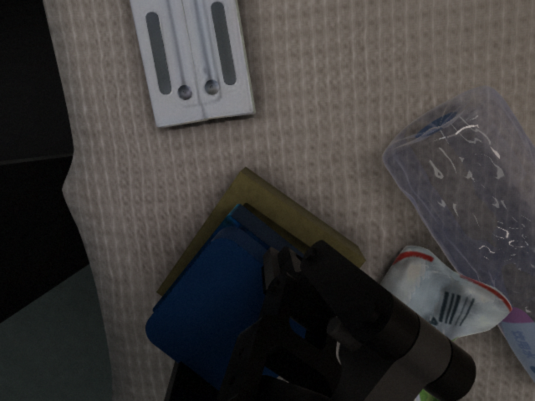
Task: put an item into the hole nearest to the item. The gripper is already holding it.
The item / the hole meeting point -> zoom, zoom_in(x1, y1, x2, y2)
zoom_in(100, 111, 390, 401)
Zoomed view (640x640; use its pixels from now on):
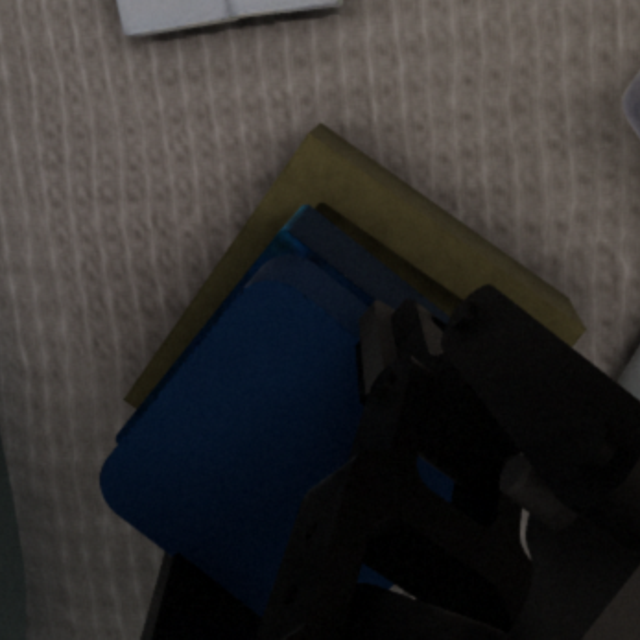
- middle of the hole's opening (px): [350, 363]
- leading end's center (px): [326, 370]
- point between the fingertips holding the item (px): [308, 451]
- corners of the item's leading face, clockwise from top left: [305, 201], [499, 356], [345, 530], [158, 384]
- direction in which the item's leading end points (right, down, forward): [0.07, -0.15, 0.99]
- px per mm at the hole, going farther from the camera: 3.5
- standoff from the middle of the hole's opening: 8.7 mm
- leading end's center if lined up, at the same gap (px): [348, 375]
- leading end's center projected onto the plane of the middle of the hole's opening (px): [329, 359]
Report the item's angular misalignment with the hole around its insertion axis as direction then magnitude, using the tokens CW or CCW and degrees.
CW 3
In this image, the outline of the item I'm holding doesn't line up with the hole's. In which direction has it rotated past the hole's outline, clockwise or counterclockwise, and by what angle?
Clockwise, 3°.
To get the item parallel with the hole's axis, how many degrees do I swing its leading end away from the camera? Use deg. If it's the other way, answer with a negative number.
-1
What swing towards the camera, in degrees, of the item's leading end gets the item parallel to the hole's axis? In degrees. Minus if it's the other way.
1
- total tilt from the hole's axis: 2°
